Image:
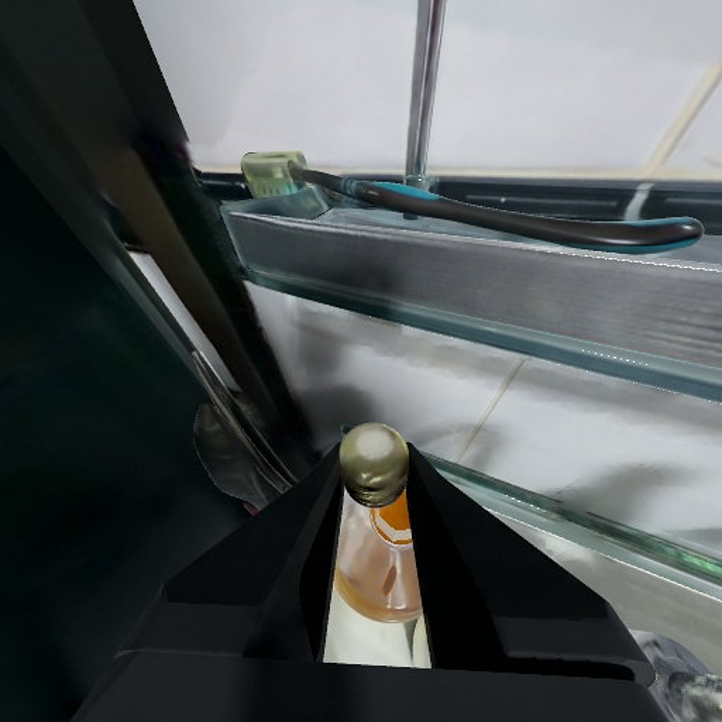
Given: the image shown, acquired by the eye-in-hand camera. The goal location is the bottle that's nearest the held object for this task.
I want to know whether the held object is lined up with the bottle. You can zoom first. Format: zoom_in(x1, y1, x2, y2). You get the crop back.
zoom_in(300, 410, 460, 570)
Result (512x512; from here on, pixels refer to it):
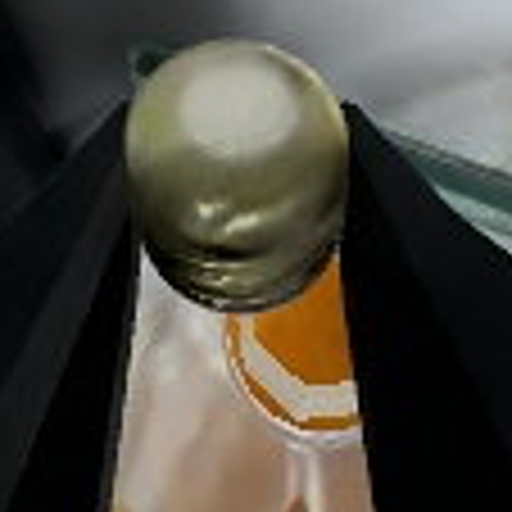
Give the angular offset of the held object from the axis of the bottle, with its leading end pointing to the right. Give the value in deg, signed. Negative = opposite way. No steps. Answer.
0.6
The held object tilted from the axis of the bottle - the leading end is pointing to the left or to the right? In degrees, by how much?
Right, 0.6 degrees
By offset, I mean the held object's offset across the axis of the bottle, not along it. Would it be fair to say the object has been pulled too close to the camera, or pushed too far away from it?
pushed
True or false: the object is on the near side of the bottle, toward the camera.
False
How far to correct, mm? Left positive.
-12.8 mm
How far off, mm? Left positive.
12.8 mm
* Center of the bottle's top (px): [322, 294]
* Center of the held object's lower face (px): [238, 197]
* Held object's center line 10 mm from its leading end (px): [238, 167]
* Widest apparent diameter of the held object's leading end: 217 px
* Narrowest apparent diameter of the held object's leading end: 207 px
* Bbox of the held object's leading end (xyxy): [135, 99, 343, 315]
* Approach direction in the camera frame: [0.04, 0.70, 0.71]
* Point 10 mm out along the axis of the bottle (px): [329, 272]
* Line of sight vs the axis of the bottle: 15.1 degrees
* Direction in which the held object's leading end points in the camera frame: [0.04, 0.71, 0.70]
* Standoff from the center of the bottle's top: 5.2 mm
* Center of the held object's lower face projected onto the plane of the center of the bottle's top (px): [238, 210]
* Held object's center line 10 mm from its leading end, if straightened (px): [239, 168]
